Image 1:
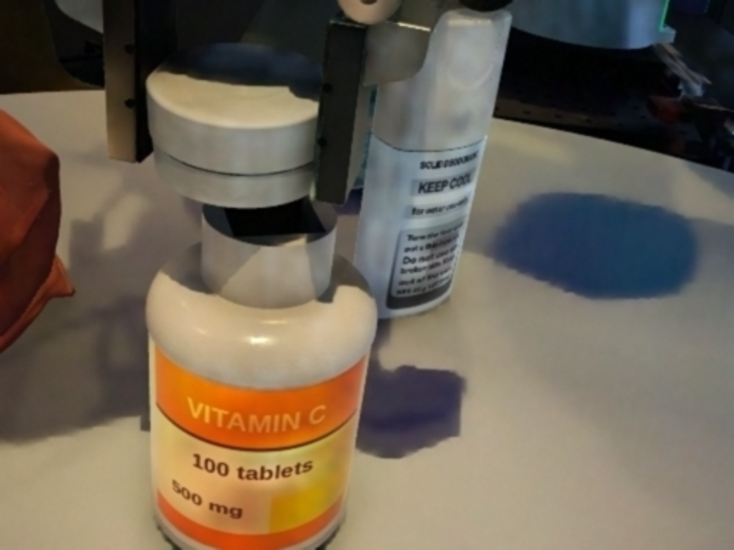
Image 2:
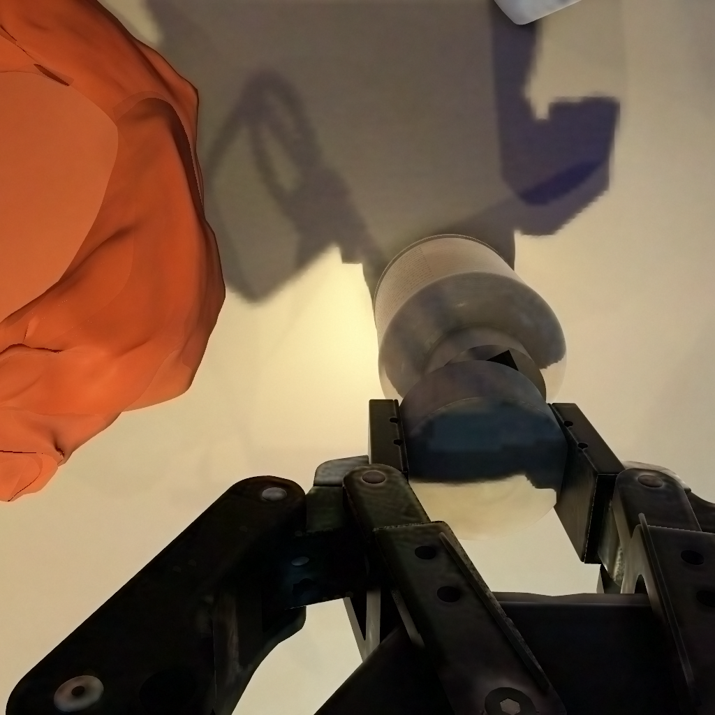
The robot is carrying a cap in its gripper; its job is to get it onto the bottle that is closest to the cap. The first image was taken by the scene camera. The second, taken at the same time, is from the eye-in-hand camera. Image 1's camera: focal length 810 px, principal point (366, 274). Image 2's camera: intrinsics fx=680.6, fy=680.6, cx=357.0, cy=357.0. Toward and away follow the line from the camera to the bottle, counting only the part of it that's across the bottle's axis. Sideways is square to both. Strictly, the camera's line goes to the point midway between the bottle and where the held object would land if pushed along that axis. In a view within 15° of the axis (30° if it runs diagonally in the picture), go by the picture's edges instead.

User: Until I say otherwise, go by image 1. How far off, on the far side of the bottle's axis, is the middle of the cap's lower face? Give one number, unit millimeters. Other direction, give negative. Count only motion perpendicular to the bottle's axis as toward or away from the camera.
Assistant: -0.6

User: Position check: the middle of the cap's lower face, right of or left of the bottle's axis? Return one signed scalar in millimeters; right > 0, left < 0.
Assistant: -6.8

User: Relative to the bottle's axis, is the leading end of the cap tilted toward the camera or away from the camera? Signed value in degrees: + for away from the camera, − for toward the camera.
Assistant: 6

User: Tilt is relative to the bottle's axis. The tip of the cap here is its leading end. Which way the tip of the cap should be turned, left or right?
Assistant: It should be turned to the left.
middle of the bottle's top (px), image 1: (270, 212)
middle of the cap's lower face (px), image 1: (243, 160)
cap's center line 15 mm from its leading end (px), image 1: (243, 97)
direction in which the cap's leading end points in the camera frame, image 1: [-0.10, 0.78, 0.61]
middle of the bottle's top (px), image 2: (487, 399)
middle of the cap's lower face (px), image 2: (470, 428)
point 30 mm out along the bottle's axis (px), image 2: (512, 453)
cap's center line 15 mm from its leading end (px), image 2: (480, 463)
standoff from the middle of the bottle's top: 12.9 mm
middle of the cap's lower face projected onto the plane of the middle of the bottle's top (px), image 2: (463, 407)
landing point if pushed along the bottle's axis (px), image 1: (240, 211)

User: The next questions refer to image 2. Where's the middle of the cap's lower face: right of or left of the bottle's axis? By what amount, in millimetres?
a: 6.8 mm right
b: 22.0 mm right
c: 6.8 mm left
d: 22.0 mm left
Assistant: c
